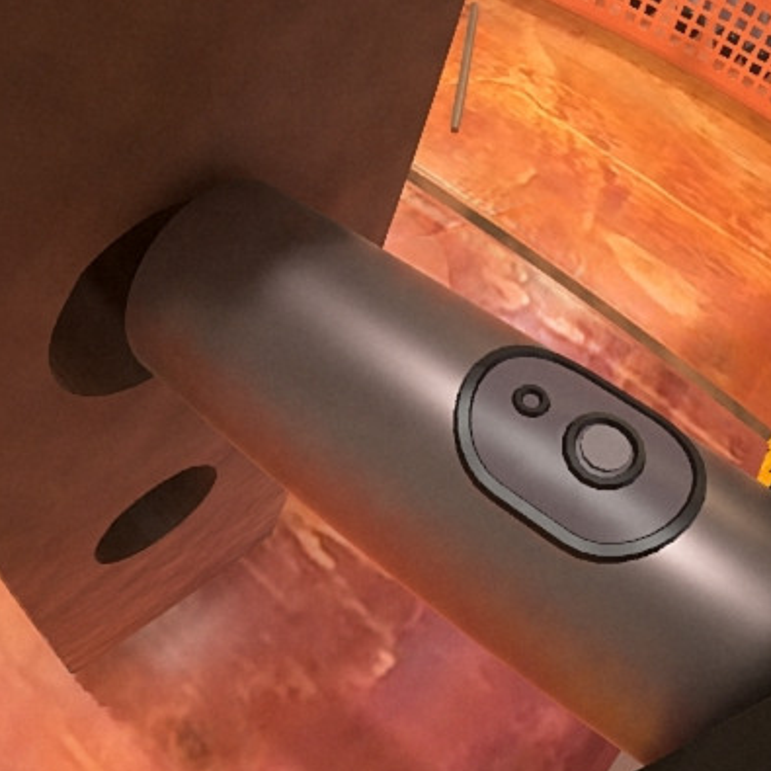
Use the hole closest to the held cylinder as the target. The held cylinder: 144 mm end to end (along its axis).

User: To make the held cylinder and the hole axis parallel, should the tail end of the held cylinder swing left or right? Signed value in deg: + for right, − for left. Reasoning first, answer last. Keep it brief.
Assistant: Leading end at [215, 280]
50 mm back along its center line: [652, 588]
If it were straight, that would be at [585, 647]
The difference has a component of 79.1 px right
At about 12.36 px/mm, that's 79.1 / 12.36 = 6.4 mm
Its tail end leans asin(6.4 / 50) = 7° that way, so its leading end points left
Answer: -7
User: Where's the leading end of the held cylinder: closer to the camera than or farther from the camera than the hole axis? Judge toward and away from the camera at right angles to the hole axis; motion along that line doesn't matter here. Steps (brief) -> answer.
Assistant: Leading end at [215, 280], hole at [159, 303]
Gap along the axis ≈ 4.1 mm
Pushed straight in, it lands at [191, 256]
Its miss has a component of 12.7 px closer to the camera
Scale that way ≈ 4.75 px/mm
Offset = 12.7 / 4.75 = 2.7 mm
Answer: closer
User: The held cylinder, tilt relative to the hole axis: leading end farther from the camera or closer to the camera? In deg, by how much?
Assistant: 9 degrees farther
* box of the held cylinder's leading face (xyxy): [125, 178, 292, 373]
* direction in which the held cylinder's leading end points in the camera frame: [-0.68, -0.46, 0.57]
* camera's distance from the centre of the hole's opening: 7.7 cm
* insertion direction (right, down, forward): [-0.64, -0.62, 0.46]
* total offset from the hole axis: 6.5 mm
